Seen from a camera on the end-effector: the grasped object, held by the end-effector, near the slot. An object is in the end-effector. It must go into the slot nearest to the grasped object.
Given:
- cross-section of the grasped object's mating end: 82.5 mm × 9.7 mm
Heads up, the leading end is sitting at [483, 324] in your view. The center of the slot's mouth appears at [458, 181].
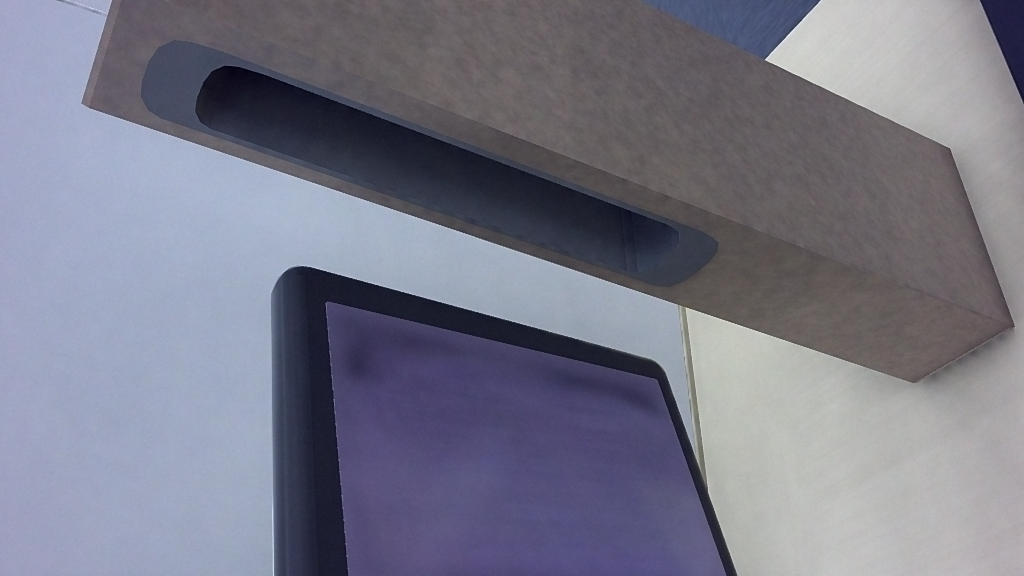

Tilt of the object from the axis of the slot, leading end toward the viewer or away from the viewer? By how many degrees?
8° away
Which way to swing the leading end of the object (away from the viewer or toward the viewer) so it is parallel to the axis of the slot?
toward
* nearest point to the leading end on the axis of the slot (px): [457, 225]
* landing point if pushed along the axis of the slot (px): [483, 282]
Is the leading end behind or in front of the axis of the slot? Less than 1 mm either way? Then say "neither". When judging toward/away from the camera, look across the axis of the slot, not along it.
behind
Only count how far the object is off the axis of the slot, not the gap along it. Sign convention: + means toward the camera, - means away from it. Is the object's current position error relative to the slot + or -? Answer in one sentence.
The error is -.
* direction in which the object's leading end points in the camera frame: [-0.17, -0.72, 0.68]
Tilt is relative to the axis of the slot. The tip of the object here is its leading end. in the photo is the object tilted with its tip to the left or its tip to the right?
left
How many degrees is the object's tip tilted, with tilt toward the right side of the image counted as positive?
-9°
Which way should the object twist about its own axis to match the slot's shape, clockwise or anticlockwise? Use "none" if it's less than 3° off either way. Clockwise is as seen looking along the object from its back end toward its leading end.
none
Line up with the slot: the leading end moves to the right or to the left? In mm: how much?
4.7 mm left
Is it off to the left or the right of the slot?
right
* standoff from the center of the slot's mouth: 9.7 mm
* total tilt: 12°
